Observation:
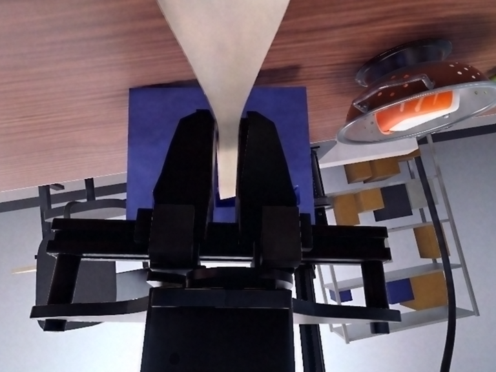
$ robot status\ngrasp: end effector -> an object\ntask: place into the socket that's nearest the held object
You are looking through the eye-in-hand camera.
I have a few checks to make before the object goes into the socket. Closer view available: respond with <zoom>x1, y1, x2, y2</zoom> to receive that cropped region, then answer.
<zoom>170, 130, 270, 230</zoom>
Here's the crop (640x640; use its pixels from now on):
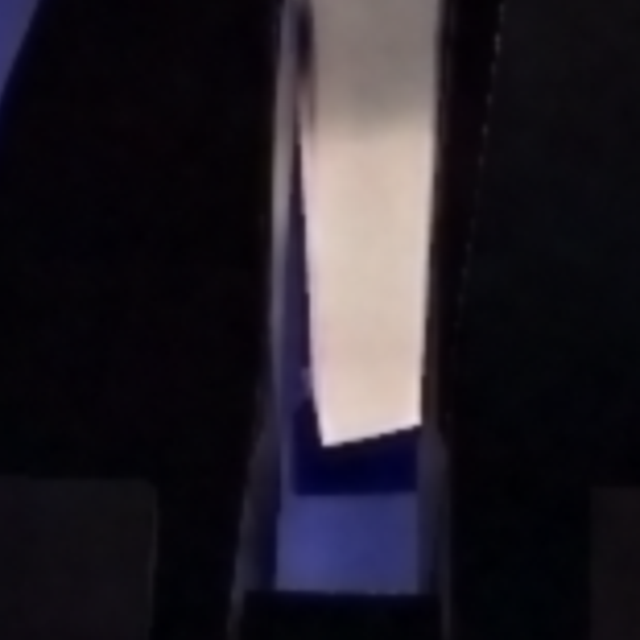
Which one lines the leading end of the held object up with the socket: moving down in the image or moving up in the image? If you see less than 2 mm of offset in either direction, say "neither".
neither
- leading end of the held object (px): (365, 407)
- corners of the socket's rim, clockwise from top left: (287, 369), (438, 365), (442, 492), (289, 496)
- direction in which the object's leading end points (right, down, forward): [-0.04, 0.40, 0.91]
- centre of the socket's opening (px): (364, 430)
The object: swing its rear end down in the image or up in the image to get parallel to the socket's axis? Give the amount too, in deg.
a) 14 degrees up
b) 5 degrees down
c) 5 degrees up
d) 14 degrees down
d
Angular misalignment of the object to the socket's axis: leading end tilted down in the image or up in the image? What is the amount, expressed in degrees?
down, 14 degrees
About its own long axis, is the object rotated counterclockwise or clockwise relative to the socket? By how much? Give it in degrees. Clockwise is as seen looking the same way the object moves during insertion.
counterclockwise, 8 degrees
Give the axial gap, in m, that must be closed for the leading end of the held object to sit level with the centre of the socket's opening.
Can't tell exactly when looking along the axis: probably 0.001 to 0.021 m. A look from the side would settle it.
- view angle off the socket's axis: 8 degrees
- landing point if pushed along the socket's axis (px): (365, 431)
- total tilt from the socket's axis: 14 degrees
